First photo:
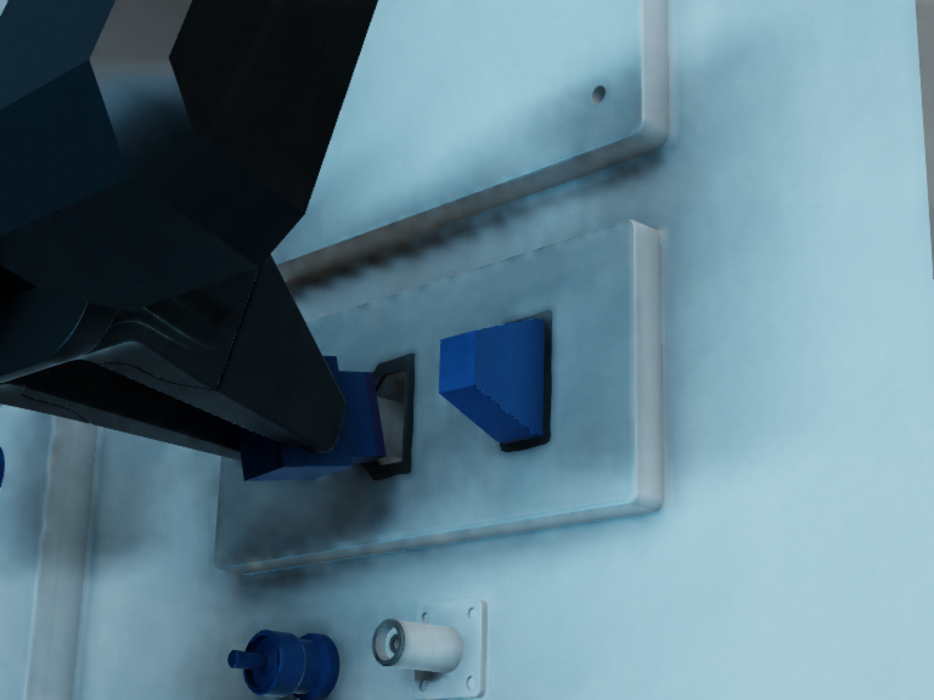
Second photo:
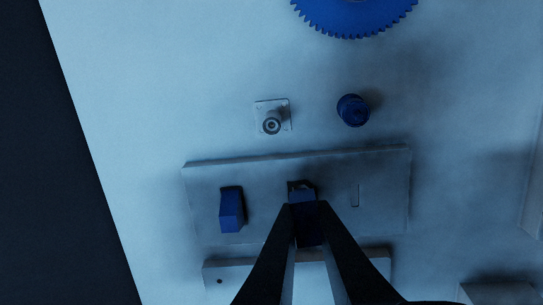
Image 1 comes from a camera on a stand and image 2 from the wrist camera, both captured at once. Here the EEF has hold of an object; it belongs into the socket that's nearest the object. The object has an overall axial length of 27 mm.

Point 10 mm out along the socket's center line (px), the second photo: [304, 210]
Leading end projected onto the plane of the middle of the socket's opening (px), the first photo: [384, 423]
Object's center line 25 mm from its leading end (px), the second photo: [306, 223]
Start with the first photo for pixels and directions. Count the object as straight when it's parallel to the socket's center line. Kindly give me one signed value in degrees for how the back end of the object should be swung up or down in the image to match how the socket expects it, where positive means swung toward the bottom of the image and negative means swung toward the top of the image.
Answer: -10°
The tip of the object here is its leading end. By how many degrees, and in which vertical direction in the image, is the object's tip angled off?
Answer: 10° up
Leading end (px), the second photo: [304, 203]
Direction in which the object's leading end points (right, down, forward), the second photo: [0.06, -0.19, 0.98]
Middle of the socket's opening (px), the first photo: [386, 418]
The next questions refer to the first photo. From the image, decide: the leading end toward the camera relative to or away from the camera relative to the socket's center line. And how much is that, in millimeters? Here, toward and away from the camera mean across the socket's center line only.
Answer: 0.0 mm
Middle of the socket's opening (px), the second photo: [303, 200]
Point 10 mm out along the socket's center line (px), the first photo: [347, 408]
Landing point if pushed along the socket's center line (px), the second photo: [303, 198]
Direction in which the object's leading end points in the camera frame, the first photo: [0.70, 0.04, 0.71]
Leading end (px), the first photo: [366, 418]
